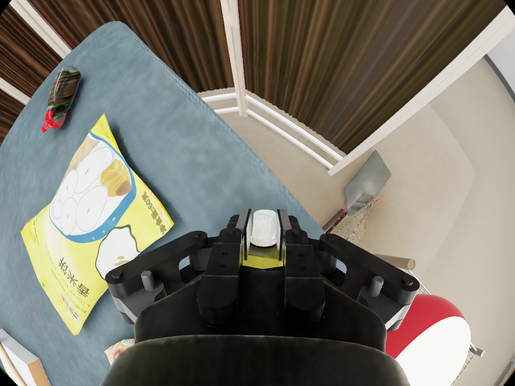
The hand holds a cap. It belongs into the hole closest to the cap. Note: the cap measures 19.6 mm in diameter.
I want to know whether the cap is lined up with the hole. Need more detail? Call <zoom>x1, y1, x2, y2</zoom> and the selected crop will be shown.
<zoom>210, 180, 310, 280</zoom>
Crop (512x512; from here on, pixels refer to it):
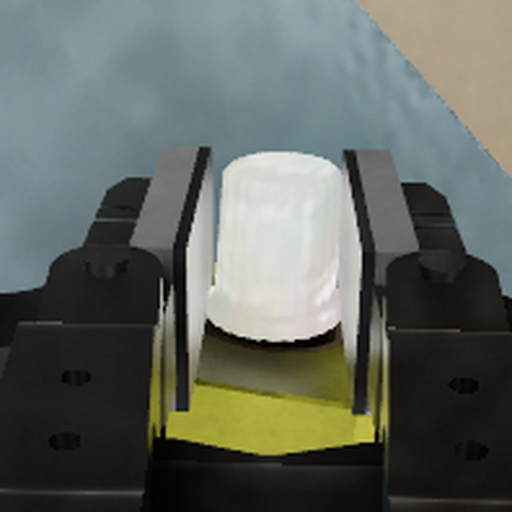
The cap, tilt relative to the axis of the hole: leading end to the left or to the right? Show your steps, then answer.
Leading end at [274, 315]
20 mm back along its center line: [277, 183]
If it were straight, that would be at [291, 181]
The difference has a component of 13.5 px to the left
At about 7.21 px/mm, that's 13.5 / 7.21 = 1.9 mm
Its back end leans asin(1.9 / 20) = 5° that way, so its leading end points to the right
So: Right
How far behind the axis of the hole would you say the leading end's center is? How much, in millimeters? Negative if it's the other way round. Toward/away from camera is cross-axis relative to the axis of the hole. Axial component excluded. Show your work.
Leading end at [274, 315], hole at [270, 322]
Gap along the axis ≈ 3.9 mm
Pushed straight in, it lands at [270, 340]
Its miss has a component of 17.5 px toward the viewer
Scale that way ≈ 2.32 px/mm
Offset = 17.5 / 2.32 = 7.5 mm
So: -7.5
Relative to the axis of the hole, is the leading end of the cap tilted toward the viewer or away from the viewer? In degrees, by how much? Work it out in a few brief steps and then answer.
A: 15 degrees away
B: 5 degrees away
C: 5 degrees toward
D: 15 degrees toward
Leading end at [274, 315]
20 mm back along its center line: [277, 183]
If it were straight, that would be at [291, 181]
The difference has a component of 2.5 px toward the viewer
At about 1.56 px/mm, that's 2.5 / 1.56 = 1.6 mm
Its back end leans asin(1.6 / 20) = 5° that way, so its leading end points away from the viewer
So: B
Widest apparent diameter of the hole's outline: 142 px
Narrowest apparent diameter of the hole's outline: 47 px
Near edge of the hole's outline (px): [266, 347]
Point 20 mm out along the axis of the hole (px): [286, 196]
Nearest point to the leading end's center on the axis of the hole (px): [273, 298]
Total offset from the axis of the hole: 7.6 mm
